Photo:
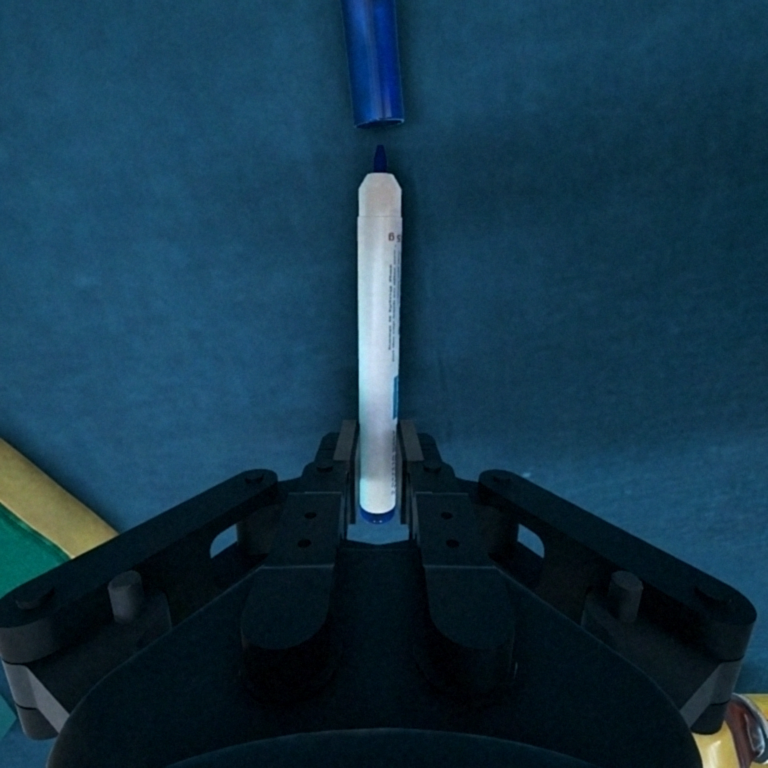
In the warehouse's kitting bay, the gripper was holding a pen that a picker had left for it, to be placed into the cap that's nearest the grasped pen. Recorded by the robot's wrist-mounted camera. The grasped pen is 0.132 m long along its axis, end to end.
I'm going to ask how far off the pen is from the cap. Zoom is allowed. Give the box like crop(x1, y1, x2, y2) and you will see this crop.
crop(300, 60, 450, 210)
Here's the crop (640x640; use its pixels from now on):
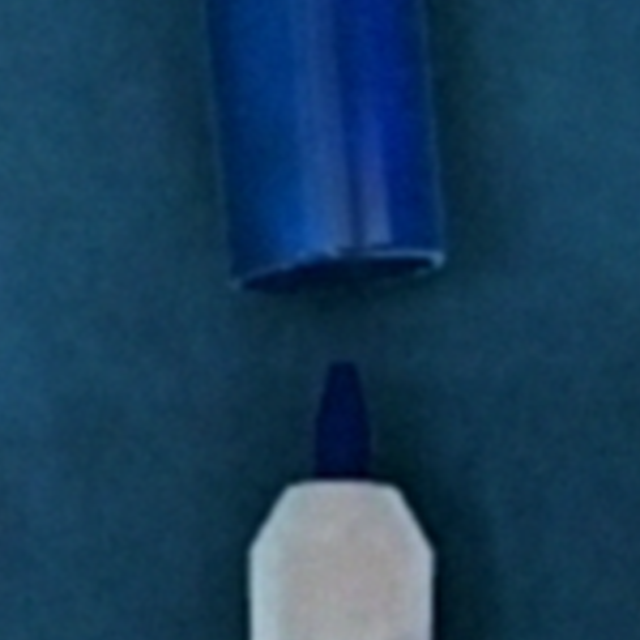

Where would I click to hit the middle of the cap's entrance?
[337, 274]

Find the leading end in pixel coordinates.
[342, 365]

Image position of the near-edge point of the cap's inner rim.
[335, 259]

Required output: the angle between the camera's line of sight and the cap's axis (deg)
82.9°

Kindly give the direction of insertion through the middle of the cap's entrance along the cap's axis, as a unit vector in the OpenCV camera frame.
[-0.11, -0.90, -0.42]

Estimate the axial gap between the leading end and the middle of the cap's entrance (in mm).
5.5 mm

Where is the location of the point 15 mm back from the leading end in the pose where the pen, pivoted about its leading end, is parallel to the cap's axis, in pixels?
[365, 596]

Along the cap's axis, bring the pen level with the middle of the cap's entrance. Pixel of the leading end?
[334, 274]

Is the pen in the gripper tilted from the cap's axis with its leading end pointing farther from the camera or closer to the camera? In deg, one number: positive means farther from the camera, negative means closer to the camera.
6.8

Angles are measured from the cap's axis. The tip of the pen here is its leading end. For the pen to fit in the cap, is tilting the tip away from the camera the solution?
No

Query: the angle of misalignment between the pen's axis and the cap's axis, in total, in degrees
9.5°
